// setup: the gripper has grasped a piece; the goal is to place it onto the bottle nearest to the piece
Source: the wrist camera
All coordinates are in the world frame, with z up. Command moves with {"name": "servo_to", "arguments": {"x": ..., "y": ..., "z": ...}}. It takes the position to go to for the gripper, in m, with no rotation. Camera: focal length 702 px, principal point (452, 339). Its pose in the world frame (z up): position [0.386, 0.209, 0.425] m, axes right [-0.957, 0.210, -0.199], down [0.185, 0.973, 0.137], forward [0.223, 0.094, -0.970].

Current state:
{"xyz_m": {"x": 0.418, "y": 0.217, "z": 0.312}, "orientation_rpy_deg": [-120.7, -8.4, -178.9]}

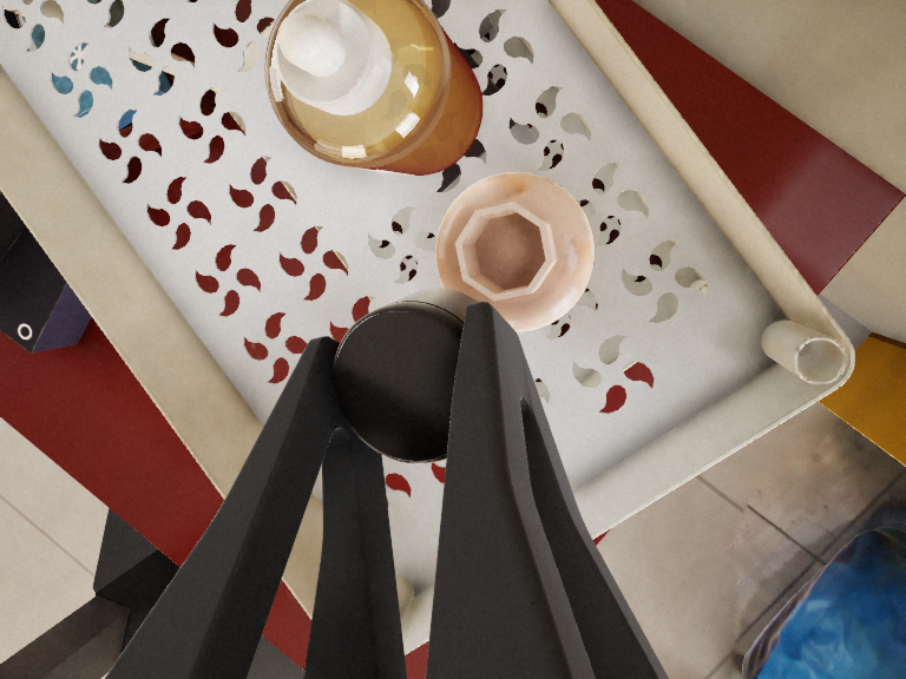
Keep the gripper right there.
{"name": "servo_to", "arguments": {"x": 0.418, "y": 0.217, "z": 0.312}}
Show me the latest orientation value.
[-120.7, -8.4, -178.9]
